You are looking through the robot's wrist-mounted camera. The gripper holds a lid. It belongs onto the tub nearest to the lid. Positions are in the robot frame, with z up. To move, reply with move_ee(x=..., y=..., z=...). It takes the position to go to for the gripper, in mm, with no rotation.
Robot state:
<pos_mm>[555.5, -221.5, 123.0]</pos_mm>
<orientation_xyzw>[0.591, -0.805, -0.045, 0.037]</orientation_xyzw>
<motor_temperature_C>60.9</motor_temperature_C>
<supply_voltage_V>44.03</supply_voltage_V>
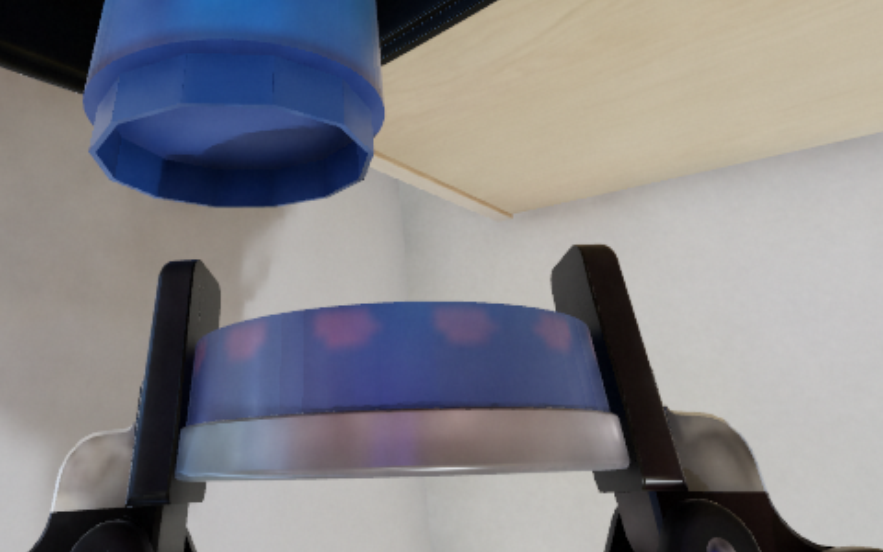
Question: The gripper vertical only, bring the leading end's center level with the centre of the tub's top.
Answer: move_ee(x=555.5, y=-221.5, z=81.5)
